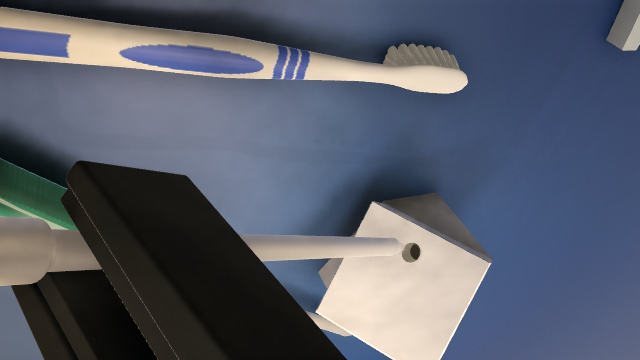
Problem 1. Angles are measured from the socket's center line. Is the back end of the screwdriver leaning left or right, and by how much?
Left, 12°

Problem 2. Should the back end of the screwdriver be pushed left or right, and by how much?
Right, 12°

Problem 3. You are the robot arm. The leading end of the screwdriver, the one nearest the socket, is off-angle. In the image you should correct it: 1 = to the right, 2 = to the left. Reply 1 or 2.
2

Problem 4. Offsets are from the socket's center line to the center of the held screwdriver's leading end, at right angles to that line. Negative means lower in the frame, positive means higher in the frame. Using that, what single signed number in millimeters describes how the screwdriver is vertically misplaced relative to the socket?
+2.3 mm

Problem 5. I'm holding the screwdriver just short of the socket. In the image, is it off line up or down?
up

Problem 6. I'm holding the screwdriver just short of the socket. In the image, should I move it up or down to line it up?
down

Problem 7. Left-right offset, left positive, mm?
2.1 mm
